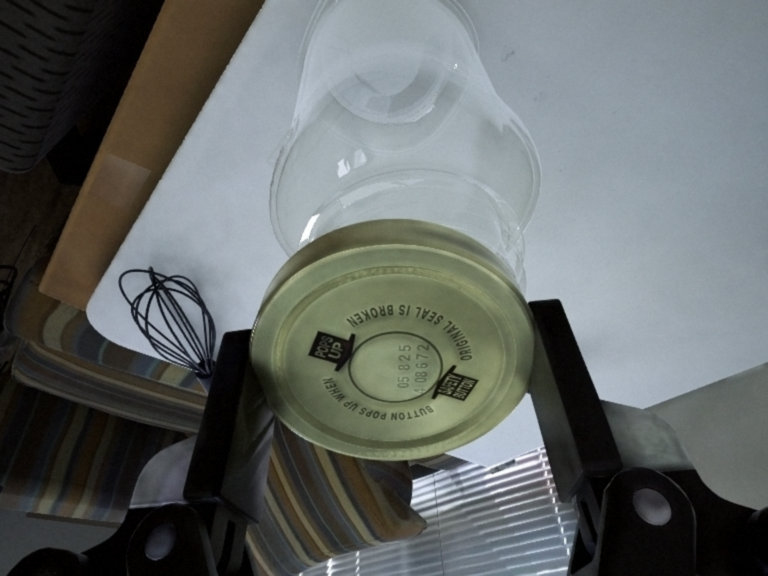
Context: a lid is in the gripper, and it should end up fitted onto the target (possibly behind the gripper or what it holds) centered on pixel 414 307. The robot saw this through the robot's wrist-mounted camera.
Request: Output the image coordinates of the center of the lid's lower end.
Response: (392, 341)
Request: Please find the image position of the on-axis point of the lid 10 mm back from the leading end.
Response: (394, 368)
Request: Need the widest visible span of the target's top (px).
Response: 226 px
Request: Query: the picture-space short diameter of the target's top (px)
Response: 145 px
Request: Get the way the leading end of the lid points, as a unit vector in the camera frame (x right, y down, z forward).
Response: [-0.01, -0.53, 0.85]
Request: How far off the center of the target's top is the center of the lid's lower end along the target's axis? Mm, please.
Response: 10.3 mm
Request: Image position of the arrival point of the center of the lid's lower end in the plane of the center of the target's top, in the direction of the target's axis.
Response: (390, 309)
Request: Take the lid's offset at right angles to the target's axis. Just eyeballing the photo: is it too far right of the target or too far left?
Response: It's too far left.
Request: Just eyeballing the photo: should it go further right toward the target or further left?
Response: It should go further right.
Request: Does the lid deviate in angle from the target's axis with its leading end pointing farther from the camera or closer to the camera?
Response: Farther
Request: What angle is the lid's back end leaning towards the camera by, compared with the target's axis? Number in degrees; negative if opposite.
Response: 16
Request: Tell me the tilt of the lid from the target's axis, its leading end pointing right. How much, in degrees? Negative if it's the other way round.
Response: 0
